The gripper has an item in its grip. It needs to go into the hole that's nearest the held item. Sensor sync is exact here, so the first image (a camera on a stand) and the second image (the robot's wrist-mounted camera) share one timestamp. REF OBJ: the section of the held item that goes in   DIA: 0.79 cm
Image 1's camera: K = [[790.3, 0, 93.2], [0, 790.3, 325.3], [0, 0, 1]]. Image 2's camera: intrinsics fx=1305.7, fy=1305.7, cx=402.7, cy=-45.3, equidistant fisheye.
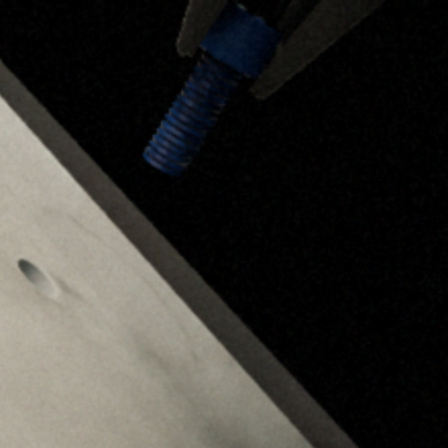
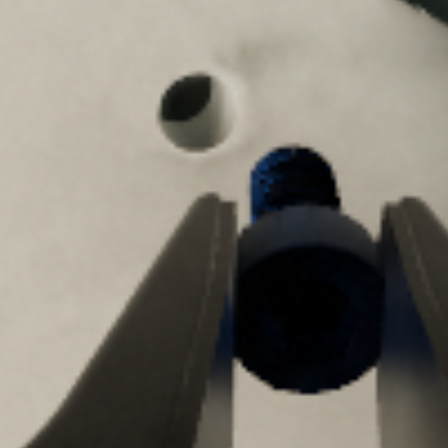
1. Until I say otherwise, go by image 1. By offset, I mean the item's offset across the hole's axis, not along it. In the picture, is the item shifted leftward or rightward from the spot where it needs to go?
It's shifted rightward.

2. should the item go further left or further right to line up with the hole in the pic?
further left

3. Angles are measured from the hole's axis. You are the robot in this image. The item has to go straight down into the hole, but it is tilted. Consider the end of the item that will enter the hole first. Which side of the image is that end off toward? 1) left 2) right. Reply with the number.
2

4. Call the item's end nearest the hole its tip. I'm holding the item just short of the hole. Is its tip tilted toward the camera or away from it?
Away from the camera.
